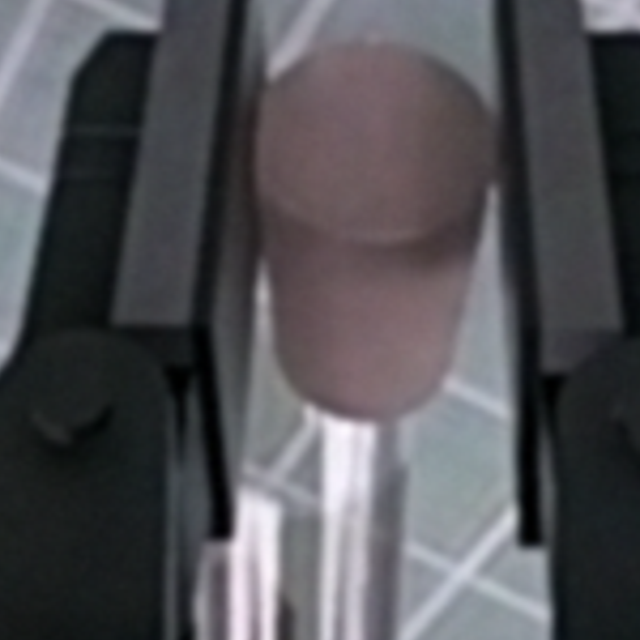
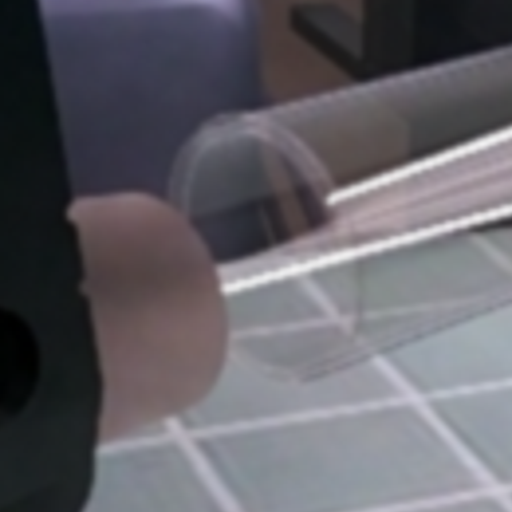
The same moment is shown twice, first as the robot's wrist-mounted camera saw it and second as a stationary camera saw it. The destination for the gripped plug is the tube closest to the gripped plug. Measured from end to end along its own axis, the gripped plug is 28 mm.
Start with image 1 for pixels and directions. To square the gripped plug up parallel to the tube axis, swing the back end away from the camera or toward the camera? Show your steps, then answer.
If it were straight, the gripped plug would be seen about 37° from end-on
It's seen about 34° from end-on
Its back end leans 37 - 34 = 3° toward the camera, so its leading end points away from the camera
Answer: away
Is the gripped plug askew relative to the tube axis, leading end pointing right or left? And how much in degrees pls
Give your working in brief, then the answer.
Leading end at (363, 345)
20 mm back along its center line: (370, 195)
If it were straight, that would be at (371, 184)
The difference has a component of 0.4 px left
At about 12.51 px/mm, that's 0.4 / 12.51 = 0.0 mm
Its back end leans asin(0.0 / 20) = 0° that way
Answer: 0°
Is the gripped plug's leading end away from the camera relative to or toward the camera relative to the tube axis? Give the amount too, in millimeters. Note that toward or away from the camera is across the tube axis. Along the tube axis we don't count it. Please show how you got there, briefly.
Image 1: leading end at (363, 345), tube at (305, 406)
Image 2: leading end at (160, 301), tube at (255, 255)
Let g be the gap along the axis, d the offset away from image 1's camera, and s the offset to the right in image 1
s ≈ 4.7 mm
In image 1 it looks 5.1 mm out along the axis: 0.58 g + 0.81 d - 0.02 s = 5.1
In image 2 it looks 1.1 mm across the axis (down is positive): 0.94 d - 0.34 s = 1.1
Solving: g = 4.9 mm, d = 2.9 mm
Answer: away, 2.9 mm
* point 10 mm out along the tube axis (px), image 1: (307, 330)
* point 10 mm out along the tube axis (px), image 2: (139, 292)
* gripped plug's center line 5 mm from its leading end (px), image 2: (101, 317)
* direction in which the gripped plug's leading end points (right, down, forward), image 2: [0.66, -0.25, 0.71]
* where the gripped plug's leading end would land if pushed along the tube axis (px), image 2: (215, 283)
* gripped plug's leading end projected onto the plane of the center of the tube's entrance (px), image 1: (361, 381)
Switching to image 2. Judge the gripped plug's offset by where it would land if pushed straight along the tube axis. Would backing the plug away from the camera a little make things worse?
Yes
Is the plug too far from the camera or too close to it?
Too far from the camera, by 5.4 mm.
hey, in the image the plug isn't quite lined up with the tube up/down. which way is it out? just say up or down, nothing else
down
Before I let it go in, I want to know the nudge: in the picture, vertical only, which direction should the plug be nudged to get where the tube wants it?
Up
